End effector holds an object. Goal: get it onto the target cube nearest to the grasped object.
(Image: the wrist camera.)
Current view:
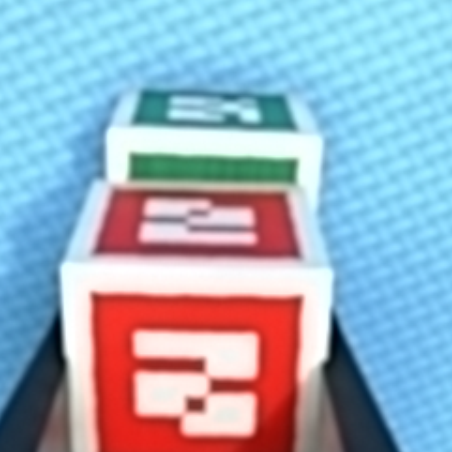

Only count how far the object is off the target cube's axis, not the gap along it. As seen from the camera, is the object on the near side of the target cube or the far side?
far
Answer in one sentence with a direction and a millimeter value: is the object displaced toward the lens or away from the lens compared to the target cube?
It is displaced 7.4 mm away from the lens.
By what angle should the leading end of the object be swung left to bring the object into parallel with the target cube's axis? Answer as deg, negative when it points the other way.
0
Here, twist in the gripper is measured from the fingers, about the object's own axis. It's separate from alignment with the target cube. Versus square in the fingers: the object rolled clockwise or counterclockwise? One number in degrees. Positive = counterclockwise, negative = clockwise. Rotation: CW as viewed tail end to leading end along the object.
0
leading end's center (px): (198,279)
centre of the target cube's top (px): (210,234)
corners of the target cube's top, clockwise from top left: (106,129), (322,137), (307,329), (106,323)
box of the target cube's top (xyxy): [106, 129, 322, 329]
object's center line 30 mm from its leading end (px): (195,374)
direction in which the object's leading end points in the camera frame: [-0.06, -0.23, 0.97]
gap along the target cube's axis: 0.6 mm
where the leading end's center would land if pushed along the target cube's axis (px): (198,277)
